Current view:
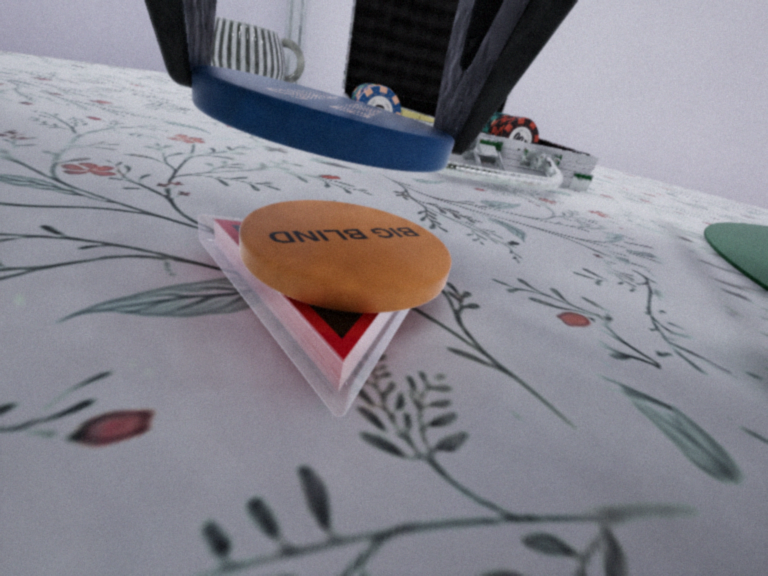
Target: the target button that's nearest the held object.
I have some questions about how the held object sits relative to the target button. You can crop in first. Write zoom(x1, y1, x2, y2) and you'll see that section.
zoom(40, 50, 510, 520)
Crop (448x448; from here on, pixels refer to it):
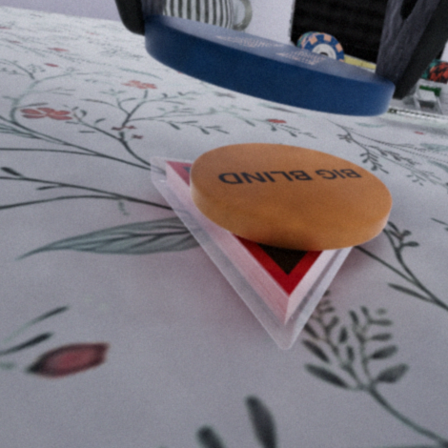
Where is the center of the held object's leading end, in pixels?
(275, 79)
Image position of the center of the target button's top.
(296, 175)
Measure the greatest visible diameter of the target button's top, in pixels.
207
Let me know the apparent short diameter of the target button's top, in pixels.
79
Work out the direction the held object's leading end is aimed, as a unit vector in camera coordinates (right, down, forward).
[-0.25, 0.84, 0.48]
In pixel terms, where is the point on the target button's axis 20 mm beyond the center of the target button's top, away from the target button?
(310, 90)
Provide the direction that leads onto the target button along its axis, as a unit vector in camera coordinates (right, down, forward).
[-0.19, 0.85, 0.49]
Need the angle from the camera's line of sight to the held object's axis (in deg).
82
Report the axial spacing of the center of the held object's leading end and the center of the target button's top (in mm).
21.1
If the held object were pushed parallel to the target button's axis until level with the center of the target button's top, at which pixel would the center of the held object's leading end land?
(265, 172)
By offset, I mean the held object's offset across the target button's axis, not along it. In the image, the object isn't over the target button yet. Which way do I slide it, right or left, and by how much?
Right, 7.5 mm
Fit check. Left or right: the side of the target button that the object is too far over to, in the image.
Left
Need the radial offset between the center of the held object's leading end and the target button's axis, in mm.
7.6
